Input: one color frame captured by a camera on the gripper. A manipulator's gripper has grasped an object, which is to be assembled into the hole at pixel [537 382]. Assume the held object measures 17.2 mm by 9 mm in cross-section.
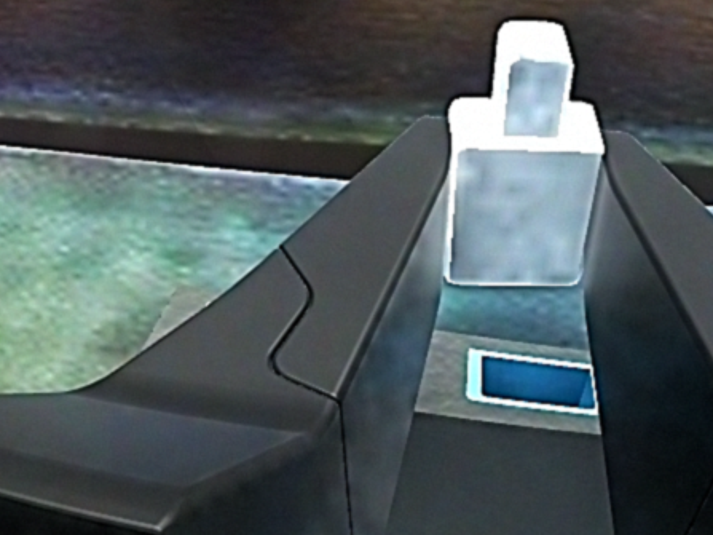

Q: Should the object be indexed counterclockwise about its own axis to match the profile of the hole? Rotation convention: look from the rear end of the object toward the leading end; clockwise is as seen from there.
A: no
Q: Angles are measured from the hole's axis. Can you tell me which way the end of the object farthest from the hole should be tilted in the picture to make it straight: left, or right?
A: Right
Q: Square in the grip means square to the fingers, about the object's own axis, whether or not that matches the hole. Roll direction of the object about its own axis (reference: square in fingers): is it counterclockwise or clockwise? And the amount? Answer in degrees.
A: counterclockwise, 5°
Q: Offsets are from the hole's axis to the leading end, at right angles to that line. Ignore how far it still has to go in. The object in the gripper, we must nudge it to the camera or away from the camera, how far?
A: Away from the camera, 13 mm.
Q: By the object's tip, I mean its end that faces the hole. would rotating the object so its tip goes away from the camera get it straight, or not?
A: no
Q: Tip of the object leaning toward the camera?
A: No
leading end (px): (509, 263)
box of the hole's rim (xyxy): [480, 355, 596, 410]
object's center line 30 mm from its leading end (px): (535, 56)
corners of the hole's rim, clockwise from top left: (481, 355), (590, 369), (596, 410), (480, 396)
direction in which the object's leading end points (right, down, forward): [-0.07, 0.84, 0.54]
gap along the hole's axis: 29 mm
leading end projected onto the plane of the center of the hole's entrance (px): (472, 425)
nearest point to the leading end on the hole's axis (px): (579, 227)
